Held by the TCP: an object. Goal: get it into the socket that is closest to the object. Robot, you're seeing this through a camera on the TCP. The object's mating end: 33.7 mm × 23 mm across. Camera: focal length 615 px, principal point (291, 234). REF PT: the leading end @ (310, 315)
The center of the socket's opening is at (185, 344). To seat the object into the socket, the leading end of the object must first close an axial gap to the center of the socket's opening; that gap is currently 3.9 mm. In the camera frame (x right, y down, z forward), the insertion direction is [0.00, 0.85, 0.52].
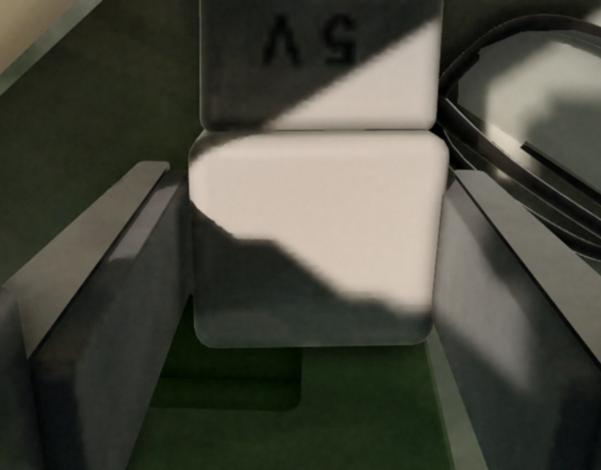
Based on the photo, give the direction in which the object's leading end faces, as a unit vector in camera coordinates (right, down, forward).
[0.00, 0.95, 0.31]
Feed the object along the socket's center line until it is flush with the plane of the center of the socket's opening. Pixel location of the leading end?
(309, 335)
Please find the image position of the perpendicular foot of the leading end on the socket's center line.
(183, 324)
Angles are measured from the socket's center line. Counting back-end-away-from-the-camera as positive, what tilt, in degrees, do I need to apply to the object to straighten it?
-14 degrees
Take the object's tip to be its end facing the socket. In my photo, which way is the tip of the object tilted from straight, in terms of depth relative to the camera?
Toward the camera
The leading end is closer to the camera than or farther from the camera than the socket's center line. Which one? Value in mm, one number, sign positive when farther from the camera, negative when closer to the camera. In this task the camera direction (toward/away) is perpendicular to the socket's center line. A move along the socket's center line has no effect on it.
0.4
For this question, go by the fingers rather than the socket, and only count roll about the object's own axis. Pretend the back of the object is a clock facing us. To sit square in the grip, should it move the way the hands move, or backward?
It should move the way the hands move, 3°.
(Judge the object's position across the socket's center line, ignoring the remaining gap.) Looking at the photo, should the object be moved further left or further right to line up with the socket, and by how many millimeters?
Further left, 19.5 mm
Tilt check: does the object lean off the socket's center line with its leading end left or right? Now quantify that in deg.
1 deg left
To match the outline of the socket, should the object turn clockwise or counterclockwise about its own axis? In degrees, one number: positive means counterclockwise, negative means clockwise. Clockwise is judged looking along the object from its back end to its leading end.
-4
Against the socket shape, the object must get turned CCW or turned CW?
CW
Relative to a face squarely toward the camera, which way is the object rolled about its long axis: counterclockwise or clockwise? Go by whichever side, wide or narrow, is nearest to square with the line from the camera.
Counterclockwise
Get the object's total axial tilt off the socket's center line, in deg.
14
